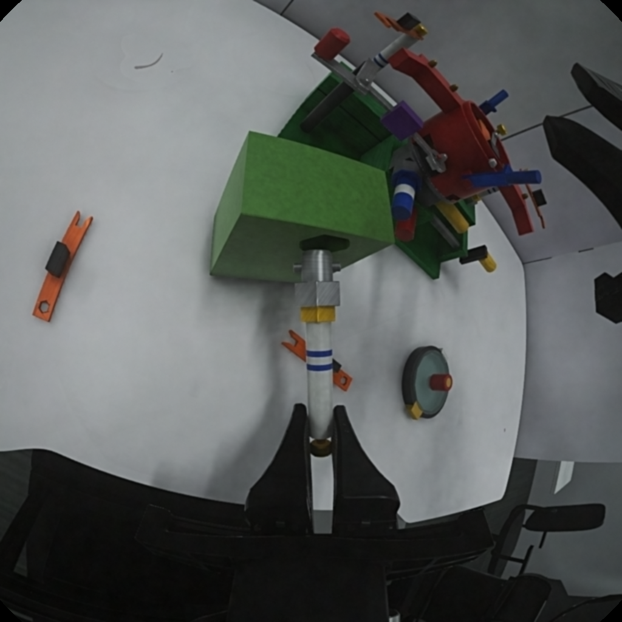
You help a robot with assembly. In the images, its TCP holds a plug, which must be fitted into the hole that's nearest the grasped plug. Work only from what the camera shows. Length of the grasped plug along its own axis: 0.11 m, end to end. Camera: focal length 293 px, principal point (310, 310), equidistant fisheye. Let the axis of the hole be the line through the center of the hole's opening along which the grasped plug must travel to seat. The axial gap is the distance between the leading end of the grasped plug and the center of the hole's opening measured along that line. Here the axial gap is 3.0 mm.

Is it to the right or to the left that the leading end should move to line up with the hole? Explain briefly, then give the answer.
Leading end at (316, 251), hole at (324, 245)
Gap along the axis ≈ 3.0 mm
Pushed straight in, it lands at (316, 246)
Its miss has a component of 8.1 px to the left
Scale that way ≈ 1.95 px/mm
Offset = 8.1 / 1.95 = 4.2 mm
Answer: Right
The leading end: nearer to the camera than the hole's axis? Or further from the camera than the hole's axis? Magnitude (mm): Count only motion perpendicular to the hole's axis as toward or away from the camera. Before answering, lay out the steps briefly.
Leading end at (316, 251), hole at (324, 245)
Gap along the axis ≈ 3.0 mm
Pushed straight in, it lands at (316, 246)
Its miss has a component of 1.2 px further from the camera
Scale that way ≈ 0.7 px/mm
Offset = 1.2 / 0.7 = 1.7 mm
Answer: 1.7 mm further
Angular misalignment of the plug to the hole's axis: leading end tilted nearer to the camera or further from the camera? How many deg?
10 deg nearer
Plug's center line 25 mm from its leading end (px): (317, 300)
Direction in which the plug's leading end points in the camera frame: [-0.03, -1.00, -0.02]
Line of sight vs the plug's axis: 80 deg
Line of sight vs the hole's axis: 69 deg
